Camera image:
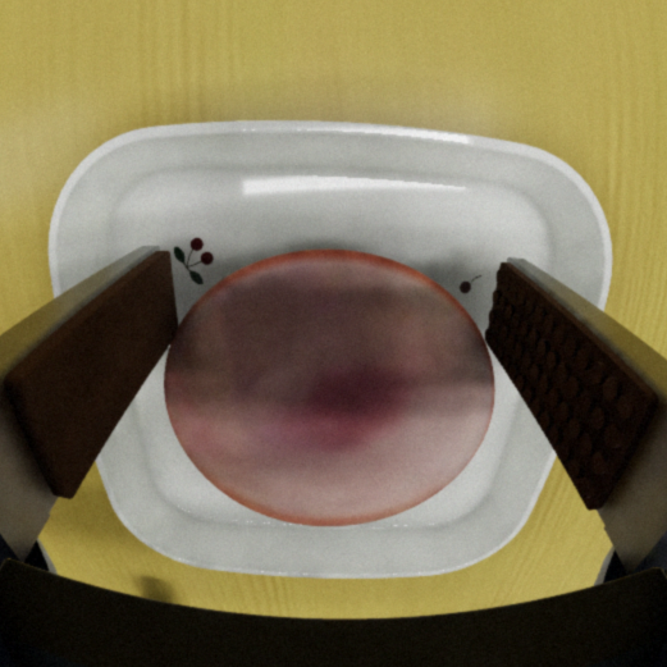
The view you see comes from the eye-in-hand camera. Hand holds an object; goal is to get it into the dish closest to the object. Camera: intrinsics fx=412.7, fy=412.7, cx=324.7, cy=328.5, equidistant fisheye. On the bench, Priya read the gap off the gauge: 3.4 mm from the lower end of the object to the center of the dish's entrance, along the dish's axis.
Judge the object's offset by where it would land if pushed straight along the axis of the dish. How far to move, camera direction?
6 mm away from the camera.
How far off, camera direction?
6 mm too close to the camera.
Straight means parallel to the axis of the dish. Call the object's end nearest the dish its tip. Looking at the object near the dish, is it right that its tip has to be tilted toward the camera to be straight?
No
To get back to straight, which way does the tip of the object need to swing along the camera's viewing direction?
Away from the camera
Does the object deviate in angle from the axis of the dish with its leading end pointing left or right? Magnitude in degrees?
0°
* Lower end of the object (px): [328, 413]
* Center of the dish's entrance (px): [326, 424]
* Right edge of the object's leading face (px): [489, 408]
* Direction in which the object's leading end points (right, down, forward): [0.01, -0.43, 0.90]
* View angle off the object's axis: 37°
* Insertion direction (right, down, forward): [0.00, -0.38, 0.92]
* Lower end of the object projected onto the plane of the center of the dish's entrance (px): [328, 406]
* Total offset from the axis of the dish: 6 mm
